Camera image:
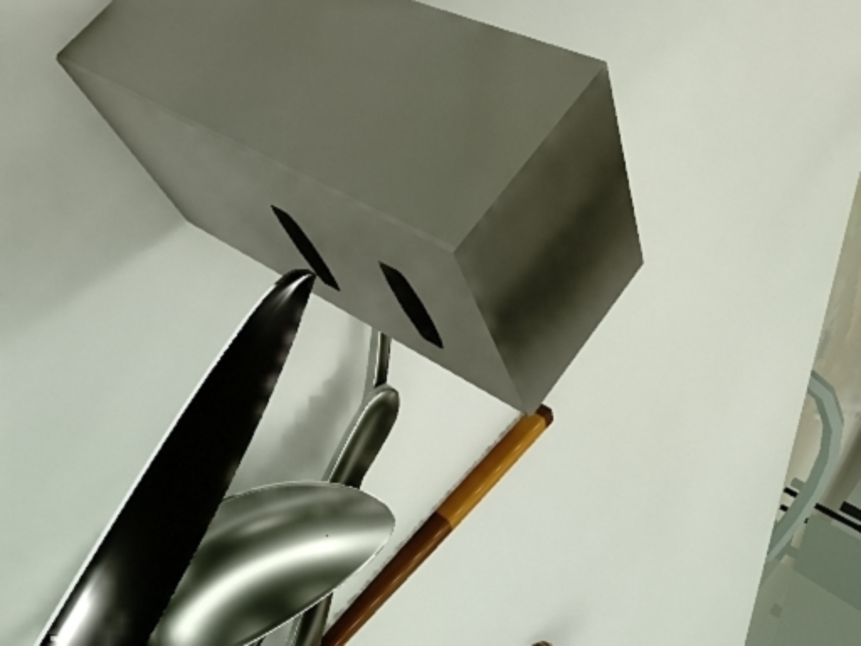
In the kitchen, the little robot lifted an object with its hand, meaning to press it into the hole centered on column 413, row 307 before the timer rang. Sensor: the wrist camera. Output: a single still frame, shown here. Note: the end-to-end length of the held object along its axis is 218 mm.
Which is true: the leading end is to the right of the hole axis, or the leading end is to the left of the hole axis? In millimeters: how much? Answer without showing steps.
14.7 mm left
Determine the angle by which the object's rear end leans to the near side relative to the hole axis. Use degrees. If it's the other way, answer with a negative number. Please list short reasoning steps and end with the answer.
If it were straight, the object would be seen about 76° from end-on
It's seen about 70° from end-on
Its rear end leans 76 - 70 = 6° to the near side, so its leading end points to the far side
Final answer: 6
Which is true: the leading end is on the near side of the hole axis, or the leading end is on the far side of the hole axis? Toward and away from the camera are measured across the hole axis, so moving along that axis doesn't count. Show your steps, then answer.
Leading end at [310, 268], hole at [413, 307]
Gap along the axis ≈ 5.6 mm
Pushed straight in, it lands at [335, 239]
Its miss has a component of 2.7 px to the near side
Scale that way ≈ 1.91 px/mm
Offset = 2.7 / 1.91 = 1.4 mm
Final answer: near side
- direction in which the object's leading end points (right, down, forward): [0.43, -0.83, 0.35]
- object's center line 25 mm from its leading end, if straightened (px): [191, 407]
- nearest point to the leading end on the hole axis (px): [389, 337]
